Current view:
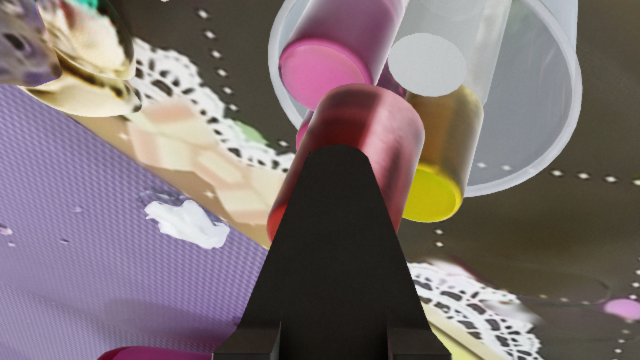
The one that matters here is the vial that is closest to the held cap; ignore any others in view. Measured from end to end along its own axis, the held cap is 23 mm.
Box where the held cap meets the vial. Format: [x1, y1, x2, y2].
[280, 10, 550, 280]
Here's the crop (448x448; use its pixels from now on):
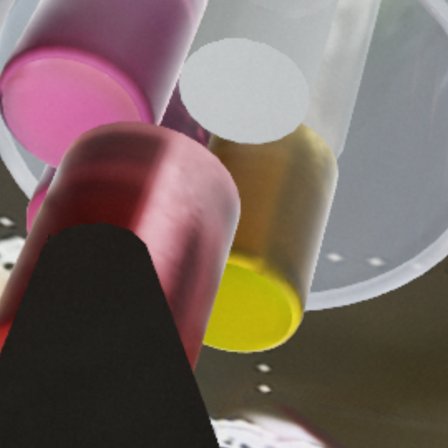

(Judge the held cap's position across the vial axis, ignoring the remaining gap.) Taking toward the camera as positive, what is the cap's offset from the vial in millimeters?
-3 mm

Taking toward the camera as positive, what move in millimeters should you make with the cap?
3 mm

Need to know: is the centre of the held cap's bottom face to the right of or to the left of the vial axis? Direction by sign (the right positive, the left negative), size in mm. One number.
-5

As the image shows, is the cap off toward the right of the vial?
No

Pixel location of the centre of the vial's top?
(243, 93)

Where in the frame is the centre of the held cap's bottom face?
(148, 193)

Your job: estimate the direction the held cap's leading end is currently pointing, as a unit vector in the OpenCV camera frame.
[0.30, -0.73, 0.62]

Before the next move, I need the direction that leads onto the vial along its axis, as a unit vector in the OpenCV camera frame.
[0.30, -0.73, 0.62]

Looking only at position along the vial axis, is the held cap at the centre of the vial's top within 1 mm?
No

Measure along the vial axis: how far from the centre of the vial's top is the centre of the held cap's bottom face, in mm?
13 mm

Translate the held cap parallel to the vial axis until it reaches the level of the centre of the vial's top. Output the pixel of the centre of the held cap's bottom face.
(183, 102)

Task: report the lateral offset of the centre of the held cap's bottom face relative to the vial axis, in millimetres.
6 mm

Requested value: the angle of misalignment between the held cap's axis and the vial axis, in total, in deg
0°
